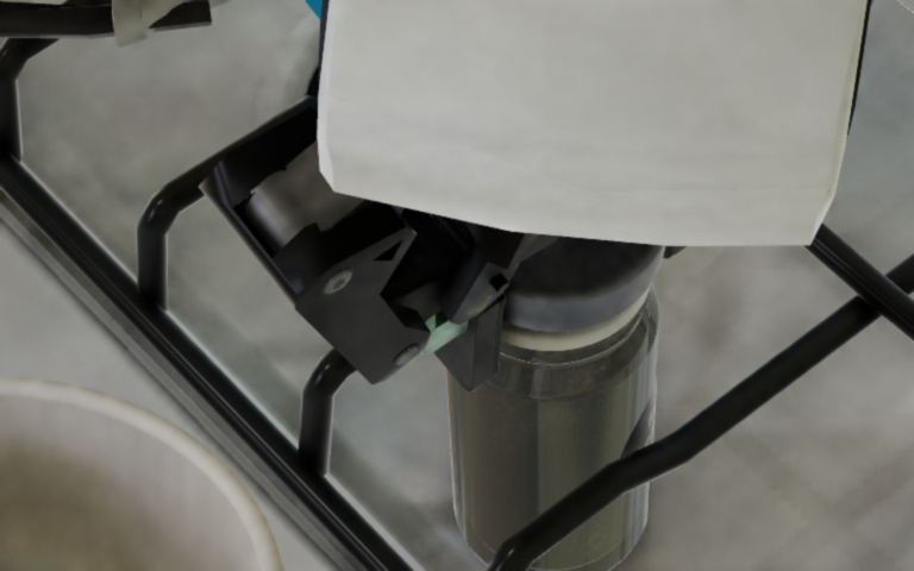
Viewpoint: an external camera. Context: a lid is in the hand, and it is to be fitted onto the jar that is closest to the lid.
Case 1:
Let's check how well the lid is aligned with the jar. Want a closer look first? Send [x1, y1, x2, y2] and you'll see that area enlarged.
[400, 100, 740, 440]
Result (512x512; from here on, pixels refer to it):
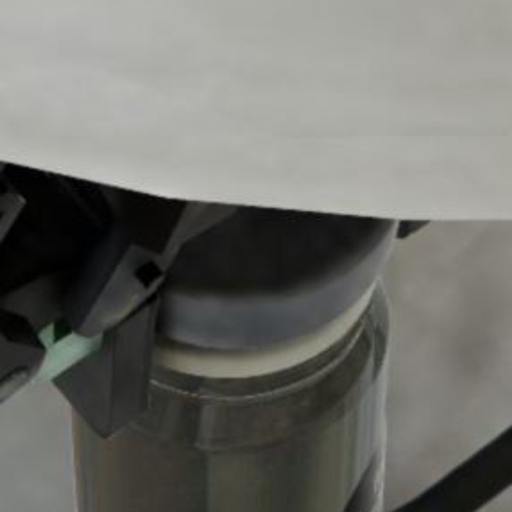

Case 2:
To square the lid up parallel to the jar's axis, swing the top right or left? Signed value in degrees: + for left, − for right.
+4

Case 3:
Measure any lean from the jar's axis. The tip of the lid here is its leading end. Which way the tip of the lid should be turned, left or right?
It should be turned to the right.

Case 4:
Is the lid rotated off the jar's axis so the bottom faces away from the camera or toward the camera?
Away
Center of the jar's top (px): (227, 228)
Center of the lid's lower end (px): (228, 196)
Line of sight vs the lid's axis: 28 degrees
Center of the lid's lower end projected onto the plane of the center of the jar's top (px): (228, 226)
